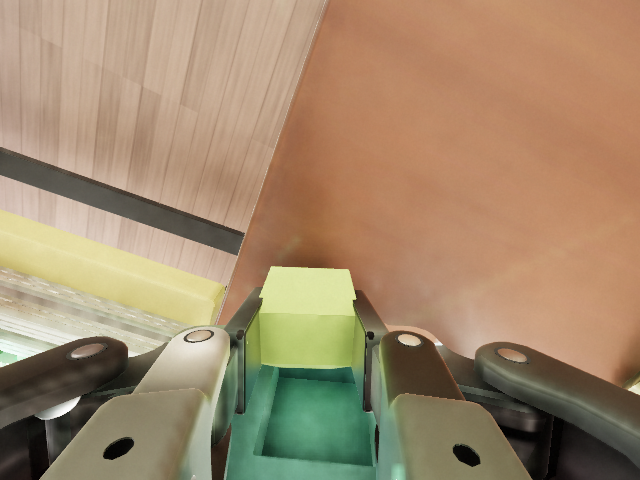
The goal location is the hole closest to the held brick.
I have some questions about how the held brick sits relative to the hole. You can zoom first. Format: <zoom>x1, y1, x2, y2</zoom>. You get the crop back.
<zoom>150, 150, 480, 480</zoom>
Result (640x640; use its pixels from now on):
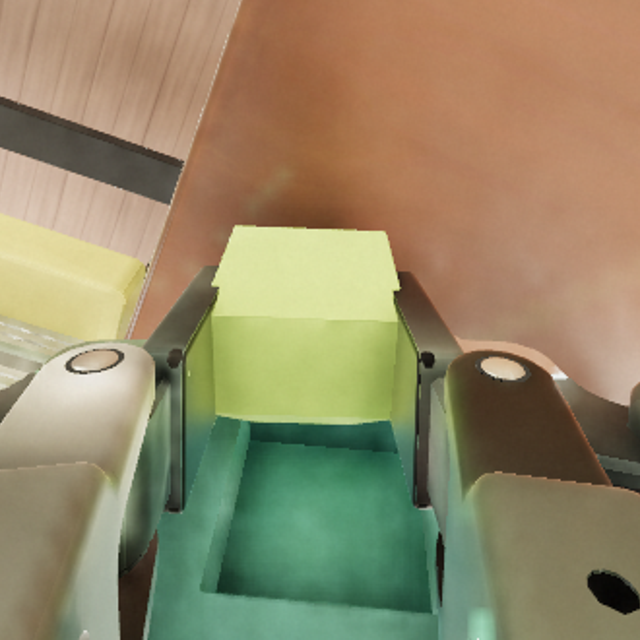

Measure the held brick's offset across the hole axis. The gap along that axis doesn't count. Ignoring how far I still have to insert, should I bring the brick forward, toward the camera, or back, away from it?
I should bring it forward.

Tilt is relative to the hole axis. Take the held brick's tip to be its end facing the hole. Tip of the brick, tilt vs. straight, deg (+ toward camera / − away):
5°

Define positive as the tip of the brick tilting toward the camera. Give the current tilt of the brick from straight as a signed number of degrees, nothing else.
5

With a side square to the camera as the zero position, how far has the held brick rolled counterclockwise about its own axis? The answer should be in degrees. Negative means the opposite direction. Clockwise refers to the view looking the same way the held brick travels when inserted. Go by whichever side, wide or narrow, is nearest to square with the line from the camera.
-1

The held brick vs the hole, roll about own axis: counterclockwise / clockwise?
Counterclockwise
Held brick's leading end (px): (304, 372)
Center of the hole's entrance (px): (331, 482)
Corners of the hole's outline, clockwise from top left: (248, 391), (423, 406), (452, 616), (198, 591)
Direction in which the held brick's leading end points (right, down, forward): [-0.05, 0.94, 0.33]
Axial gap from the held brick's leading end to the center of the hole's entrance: 6.5 mm
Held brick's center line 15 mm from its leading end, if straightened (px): (307, 311)
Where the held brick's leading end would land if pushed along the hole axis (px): (303, 396)
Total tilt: 5°
